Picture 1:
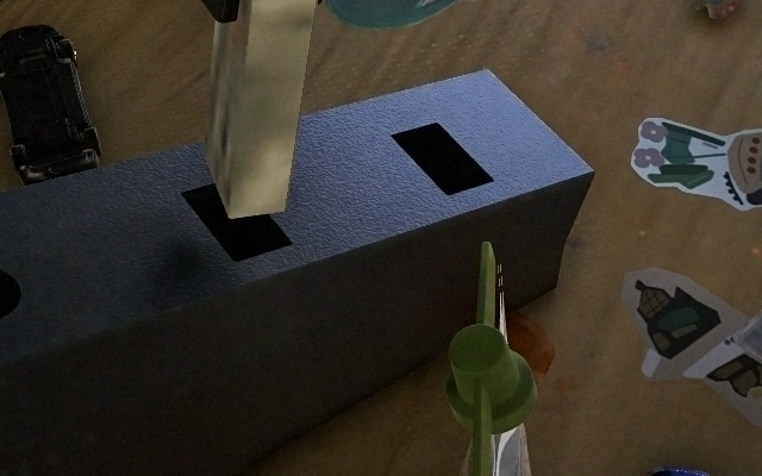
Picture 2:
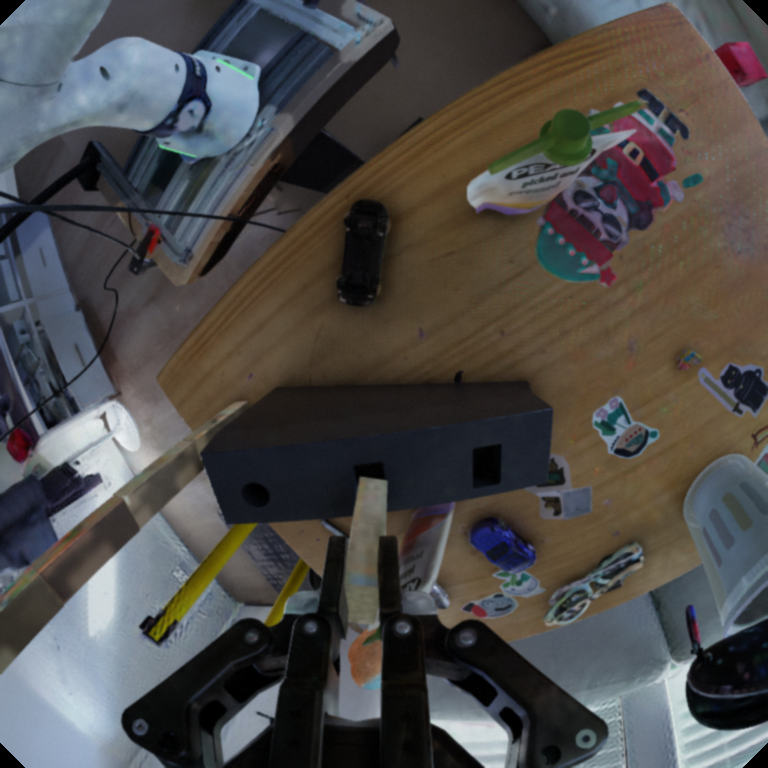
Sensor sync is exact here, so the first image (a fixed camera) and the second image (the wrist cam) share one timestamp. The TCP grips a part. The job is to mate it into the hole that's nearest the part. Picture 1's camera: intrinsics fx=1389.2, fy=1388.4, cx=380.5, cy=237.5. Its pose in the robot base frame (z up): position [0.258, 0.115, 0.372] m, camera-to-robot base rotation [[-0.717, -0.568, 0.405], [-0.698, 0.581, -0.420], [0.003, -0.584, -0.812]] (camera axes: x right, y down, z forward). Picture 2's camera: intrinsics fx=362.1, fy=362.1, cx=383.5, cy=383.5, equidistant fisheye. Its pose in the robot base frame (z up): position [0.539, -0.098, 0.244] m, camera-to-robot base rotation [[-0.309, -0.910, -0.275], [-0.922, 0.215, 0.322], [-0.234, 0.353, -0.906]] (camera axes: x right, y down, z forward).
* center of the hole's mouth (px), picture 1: [236, 218]
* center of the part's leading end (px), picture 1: [244, 182]
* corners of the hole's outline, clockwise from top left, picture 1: [179, 192], [237, 176], [293, 244], [234, 262]
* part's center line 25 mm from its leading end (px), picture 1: [252, 106]
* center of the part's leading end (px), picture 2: [370, 497]
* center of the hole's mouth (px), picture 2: [369, 484]
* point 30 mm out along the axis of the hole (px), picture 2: [371, 516]
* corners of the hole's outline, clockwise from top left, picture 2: [350, 465], [382, 461], [388, 501], [358, 505]
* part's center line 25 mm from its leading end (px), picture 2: [367, 525]
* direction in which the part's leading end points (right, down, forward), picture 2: [0.03, -0.29, 0.96]
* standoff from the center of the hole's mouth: 12.6 mm
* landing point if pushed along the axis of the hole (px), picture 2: [369, 484]
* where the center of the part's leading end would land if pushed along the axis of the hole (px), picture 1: [236, 218]
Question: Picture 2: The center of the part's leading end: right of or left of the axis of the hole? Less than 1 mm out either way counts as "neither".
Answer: neither
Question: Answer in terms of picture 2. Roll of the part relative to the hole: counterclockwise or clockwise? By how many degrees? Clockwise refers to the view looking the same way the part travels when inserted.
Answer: clockwise, 15 deg
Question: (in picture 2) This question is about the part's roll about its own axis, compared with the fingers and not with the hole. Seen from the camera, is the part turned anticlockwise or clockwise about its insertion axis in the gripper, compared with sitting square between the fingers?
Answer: Clockwise
